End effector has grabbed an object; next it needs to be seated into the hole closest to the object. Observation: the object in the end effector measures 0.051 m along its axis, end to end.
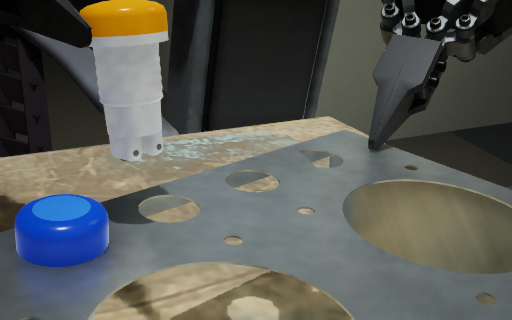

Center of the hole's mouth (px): (169, 208)
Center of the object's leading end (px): (137, 156)
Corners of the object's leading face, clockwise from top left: (110, 158), (144, 149), (164, 154), (130, 164)
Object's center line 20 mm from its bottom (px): (131, 97)
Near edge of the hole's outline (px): (169, 222)
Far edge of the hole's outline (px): (168, 194)
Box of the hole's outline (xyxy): [138, 194, 199, 222]
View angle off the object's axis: 75.1 degrees
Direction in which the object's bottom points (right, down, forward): [0.05, 0.96, 0.28]
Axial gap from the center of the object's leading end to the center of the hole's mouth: 20.2 mm
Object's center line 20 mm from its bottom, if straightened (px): (138, 99)
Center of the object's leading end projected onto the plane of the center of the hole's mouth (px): (137, 210)

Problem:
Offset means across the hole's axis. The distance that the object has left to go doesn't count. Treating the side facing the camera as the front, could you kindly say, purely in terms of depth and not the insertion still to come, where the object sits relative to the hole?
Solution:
In front of it

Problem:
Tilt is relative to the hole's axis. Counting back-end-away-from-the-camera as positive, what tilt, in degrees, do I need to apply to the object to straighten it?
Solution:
-7.1 degrees

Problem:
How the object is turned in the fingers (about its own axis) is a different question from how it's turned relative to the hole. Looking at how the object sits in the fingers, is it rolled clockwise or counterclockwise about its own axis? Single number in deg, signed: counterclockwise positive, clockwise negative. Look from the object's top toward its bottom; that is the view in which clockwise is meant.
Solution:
-2.8

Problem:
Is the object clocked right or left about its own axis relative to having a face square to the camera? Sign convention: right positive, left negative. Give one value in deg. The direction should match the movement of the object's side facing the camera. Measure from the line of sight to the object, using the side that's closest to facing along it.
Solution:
+34.3

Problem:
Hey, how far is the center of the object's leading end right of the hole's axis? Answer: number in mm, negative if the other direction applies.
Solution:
-10.9

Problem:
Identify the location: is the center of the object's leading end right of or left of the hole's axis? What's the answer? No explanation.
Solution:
Left

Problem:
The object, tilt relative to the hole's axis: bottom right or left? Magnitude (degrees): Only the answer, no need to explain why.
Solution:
6.2 degrees right
